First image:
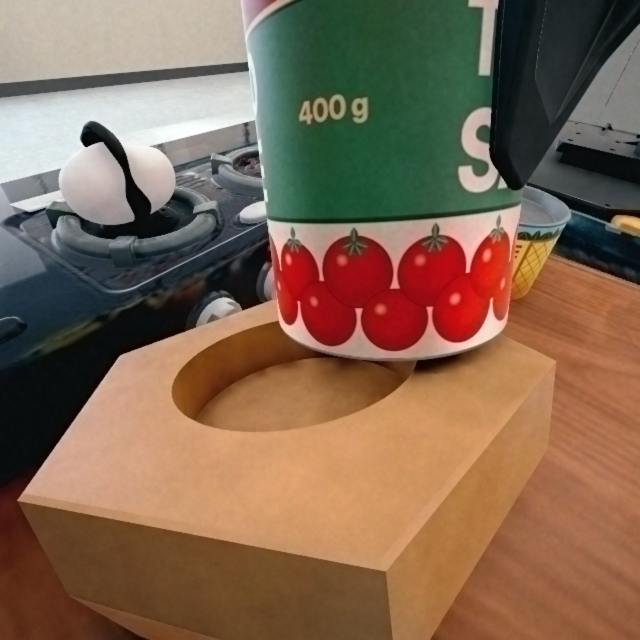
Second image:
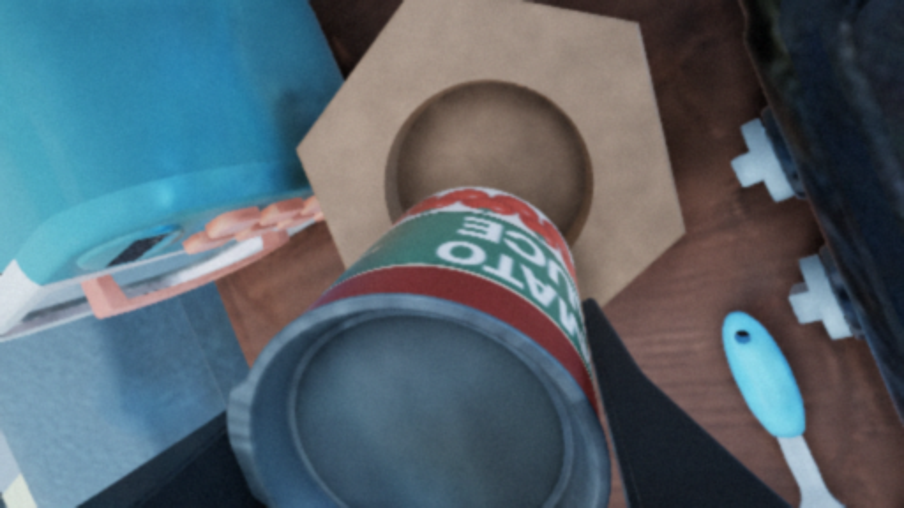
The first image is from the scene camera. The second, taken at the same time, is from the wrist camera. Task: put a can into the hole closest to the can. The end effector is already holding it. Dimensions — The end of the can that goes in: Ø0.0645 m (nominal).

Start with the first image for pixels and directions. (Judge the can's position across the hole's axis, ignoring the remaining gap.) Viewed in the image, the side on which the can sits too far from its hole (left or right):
Right
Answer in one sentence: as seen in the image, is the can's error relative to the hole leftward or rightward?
Its error is rightward.
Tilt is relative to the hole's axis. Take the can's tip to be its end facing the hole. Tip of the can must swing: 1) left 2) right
2
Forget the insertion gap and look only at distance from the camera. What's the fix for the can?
Move it toward the camera.
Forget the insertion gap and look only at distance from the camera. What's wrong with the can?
Too far from the camera.
